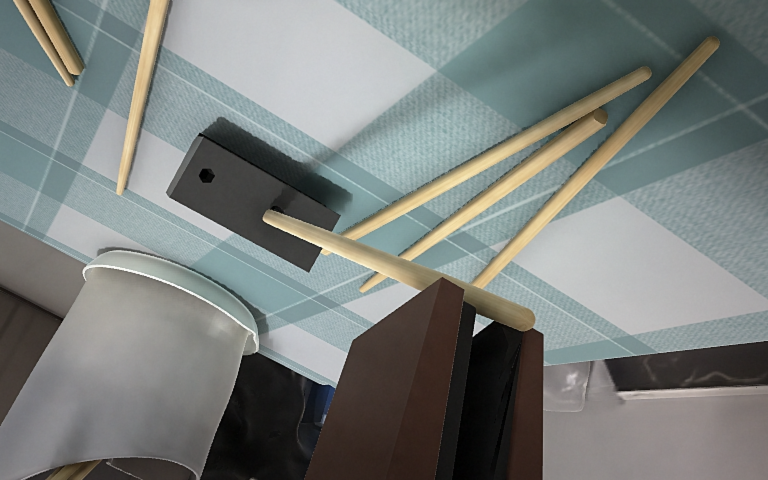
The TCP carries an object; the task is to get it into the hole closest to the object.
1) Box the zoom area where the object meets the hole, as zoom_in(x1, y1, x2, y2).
zoom_in(220, 170, 320, 270)
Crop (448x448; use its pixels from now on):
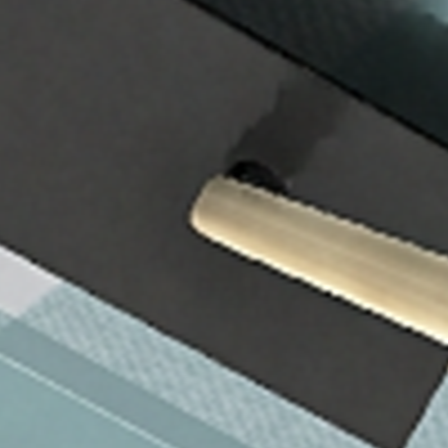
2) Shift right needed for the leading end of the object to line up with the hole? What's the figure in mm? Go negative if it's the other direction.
2.9
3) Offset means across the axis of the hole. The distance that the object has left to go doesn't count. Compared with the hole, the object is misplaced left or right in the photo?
Left
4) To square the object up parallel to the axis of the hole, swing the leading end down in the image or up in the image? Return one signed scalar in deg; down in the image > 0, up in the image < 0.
-2
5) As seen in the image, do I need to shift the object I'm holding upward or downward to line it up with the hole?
upward
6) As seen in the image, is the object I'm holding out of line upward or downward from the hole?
downward
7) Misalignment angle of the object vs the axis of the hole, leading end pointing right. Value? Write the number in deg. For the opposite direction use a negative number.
-1
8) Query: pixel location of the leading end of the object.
(224, 210)
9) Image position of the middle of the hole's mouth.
(252, 199)
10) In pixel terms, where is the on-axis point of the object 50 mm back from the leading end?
(349, 261)
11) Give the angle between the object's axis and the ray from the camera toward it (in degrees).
11°
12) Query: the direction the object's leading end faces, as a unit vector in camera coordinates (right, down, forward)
[-0.31, -0.10, 0.95]
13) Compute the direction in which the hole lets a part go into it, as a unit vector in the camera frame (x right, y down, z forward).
[-0.30, -0.12, 0.95]
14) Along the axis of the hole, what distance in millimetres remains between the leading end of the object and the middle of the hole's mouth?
Unclear when looking along the axis: about 0 to 29 mm. A look from the side would help.
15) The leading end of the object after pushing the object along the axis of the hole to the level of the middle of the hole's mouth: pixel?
(218, 207)
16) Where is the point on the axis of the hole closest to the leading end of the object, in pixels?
(258, 202)
